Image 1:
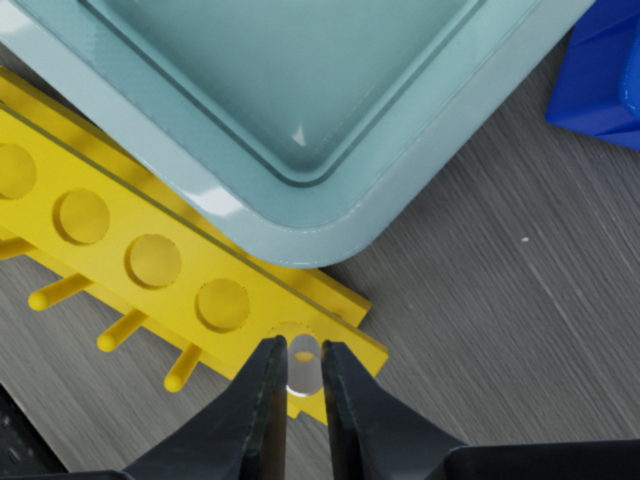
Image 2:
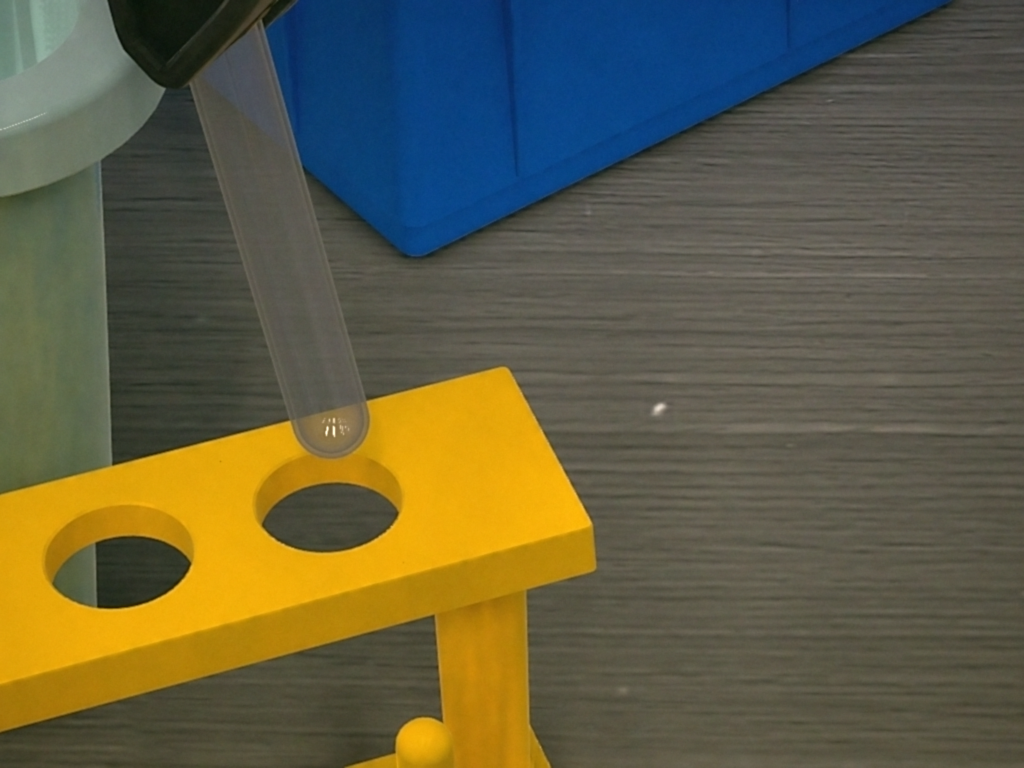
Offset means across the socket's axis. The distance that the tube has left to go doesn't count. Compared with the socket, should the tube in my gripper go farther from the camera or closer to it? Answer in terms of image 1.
It should go farther from the camera.
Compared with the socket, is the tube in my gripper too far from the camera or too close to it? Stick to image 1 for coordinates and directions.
It's too close to the camera.
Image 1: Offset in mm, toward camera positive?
2.2 mm
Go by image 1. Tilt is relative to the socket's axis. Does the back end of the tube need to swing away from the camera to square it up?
Yes
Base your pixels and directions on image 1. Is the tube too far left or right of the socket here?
right
